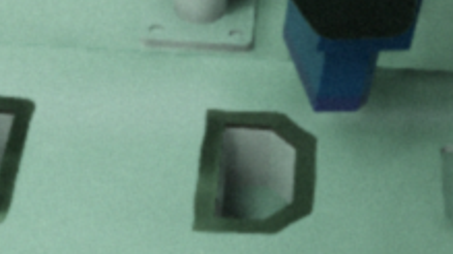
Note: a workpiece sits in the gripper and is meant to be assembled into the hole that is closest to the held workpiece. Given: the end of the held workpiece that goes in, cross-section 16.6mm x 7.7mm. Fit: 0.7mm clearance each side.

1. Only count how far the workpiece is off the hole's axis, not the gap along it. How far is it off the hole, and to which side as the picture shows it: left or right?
8.4 mm to the right
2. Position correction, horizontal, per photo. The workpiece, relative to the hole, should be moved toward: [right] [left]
Left
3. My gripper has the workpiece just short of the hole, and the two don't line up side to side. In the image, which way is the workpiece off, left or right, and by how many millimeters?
Right, 8.4 mm
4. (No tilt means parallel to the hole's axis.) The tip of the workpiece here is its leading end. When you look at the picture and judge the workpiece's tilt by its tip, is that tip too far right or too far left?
The tip is too far left.
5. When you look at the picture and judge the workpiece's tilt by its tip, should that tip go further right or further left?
The tip should go further right.
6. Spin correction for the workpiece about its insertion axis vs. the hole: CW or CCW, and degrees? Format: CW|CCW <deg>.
CW 18
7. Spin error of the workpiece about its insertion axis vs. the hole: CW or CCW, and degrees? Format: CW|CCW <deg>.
CCW 18
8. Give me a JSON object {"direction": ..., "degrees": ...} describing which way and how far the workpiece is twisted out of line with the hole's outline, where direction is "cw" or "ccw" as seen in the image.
{"direction": "ccw", "degrees": 18}
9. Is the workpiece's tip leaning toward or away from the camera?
It's leaning toward the camera.
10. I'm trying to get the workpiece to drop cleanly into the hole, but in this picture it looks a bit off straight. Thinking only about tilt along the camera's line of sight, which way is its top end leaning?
Away from the camera
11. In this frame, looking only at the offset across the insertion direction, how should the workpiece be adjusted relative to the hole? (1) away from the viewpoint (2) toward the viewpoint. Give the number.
2
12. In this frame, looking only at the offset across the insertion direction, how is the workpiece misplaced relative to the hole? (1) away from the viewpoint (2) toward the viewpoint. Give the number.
1
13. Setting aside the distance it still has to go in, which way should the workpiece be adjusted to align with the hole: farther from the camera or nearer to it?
Nearer
